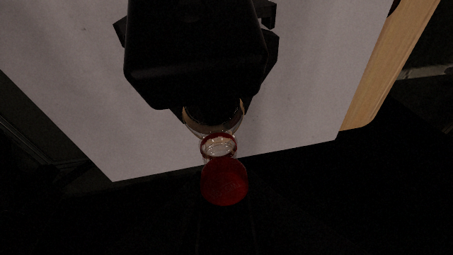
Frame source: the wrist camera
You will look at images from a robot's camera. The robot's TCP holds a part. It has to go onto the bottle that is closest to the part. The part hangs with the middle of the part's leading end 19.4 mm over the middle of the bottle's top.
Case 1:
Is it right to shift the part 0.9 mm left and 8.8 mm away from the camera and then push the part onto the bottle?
No. Swing the part's back end 4.2° right and 16.7° away from the camera, pivoting on its leading end. Then make that move, and slide it straight on.
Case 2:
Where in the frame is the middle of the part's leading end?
x=224, y=175
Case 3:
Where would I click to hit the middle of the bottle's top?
x=220, y=160
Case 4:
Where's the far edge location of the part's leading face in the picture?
x=226, y=192
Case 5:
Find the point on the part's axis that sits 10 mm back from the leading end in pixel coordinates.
x=224, y=186
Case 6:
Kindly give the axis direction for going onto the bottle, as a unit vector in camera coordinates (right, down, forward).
[-0.14, -0.65, 0.75]
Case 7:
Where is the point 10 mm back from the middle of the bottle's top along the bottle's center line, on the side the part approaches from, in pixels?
x=222, y=171
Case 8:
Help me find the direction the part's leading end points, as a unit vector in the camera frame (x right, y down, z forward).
[-0.04, -0.41, 0.91]
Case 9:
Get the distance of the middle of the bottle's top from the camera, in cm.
13.8 cm
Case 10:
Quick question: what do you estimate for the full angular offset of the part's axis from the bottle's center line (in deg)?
17.2°
